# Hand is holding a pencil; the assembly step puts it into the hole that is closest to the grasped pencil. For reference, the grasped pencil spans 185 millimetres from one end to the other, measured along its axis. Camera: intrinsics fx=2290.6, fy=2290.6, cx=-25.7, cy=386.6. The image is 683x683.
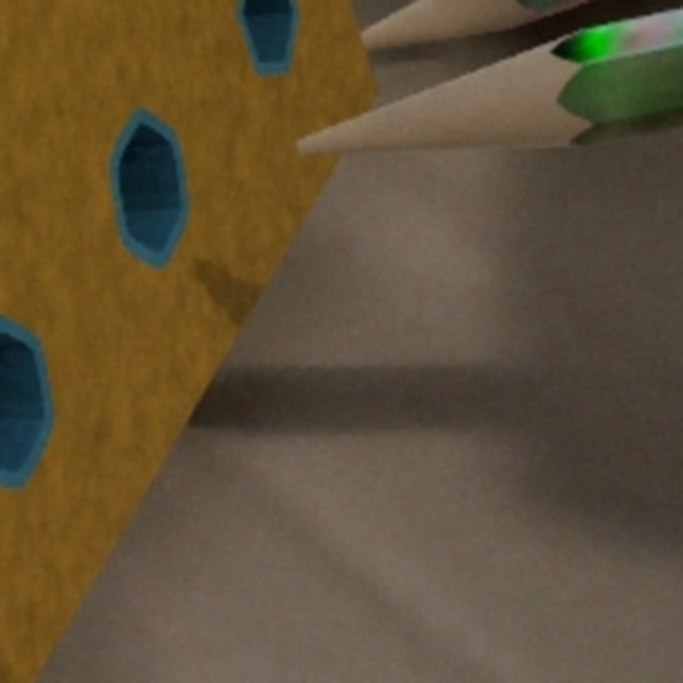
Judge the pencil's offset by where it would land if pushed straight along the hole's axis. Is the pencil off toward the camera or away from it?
toward
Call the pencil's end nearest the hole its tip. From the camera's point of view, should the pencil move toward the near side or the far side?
Toward the far side.
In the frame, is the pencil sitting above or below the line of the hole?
Above
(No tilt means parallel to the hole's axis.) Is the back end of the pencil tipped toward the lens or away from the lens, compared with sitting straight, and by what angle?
Away from the lens, 11°
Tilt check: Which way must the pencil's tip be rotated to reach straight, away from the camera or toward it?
The tip must be rotated 11° away from the camera.
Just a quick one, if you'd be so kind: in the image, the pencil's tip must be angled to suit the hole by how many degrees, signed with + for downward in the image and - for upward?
-7°
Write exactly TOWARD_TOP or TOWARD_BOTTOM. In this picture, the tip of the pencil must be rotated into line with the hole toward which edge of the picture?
TOWARD_TOP
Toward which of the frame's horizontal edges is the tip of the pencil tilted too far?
Toward the bottom edge
